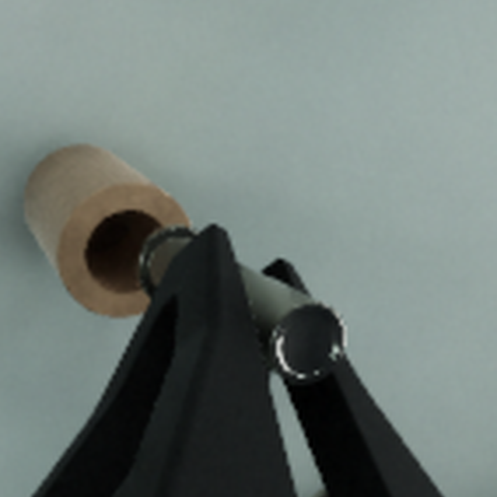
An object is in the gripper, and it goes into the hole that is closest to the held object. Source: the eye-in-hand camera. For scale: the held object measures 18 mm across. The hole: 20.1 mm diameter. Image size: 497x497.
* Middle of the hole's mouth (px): [128, 252]
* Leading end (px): [173, 264]
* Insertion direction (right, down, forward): [-0.37, -0.30, 0.88]
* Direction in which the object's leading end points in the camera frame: [-0.38, -0.18, 0.91]
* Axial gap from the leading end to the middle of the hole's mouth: 13 mm
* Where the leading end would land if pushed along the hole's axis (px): [156, 247]
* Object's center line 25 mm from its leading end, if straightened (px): [215, 304]
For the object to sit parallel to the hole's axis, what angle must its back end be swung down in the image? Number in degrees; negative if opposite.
7.1
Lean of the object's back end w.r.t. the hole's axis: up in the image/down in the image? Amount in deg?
7.1° up
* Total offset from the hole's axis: 7 mm
